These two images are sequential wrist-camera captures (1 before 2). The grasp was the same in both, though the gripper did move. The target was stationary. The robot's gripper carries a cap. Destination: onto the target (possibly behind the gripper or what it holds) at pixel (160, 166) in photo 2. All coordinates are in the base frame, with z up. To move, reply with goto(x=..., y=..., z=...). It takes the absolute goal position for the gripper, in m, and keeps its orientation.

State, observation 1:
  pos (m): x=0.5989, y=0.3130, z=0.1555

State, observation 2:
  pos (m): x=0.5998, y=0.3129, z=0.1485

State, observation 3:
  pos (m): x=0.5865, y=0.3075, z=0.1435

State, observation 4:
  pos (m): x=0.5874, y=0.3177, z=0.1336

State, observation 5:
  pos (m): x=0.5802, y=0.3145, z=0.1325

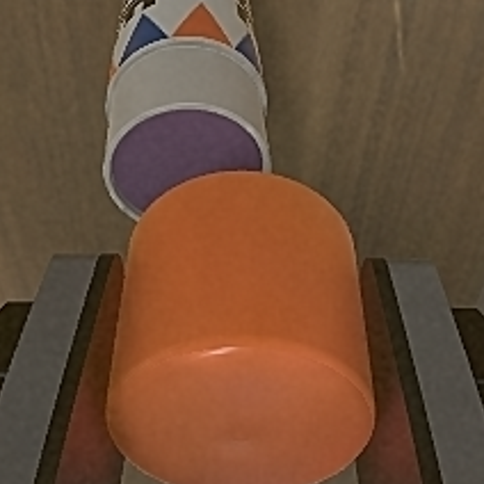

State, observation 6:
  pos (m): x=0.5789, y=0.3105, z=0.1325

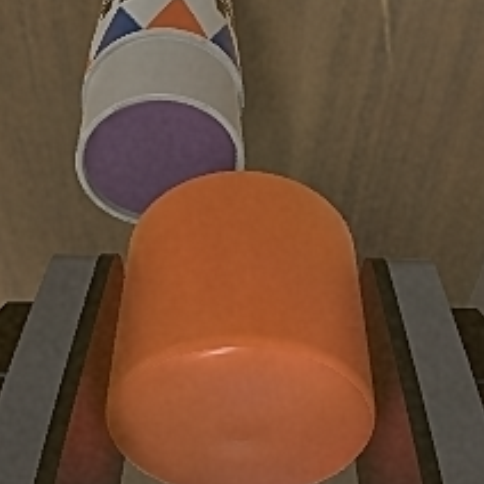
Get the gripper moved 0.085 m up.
goto(x=0.5789, y=0.3105, z=0.2175)

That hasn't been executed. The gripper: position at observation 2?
x=0.5998, y=0.3129, z=0.1485

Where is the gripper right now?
x=0.5789, y=0.3105, z=0.1325

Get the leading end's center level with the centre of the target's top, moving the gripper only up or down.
goto(x=0.5789, y=0.3105, z=0.1095)
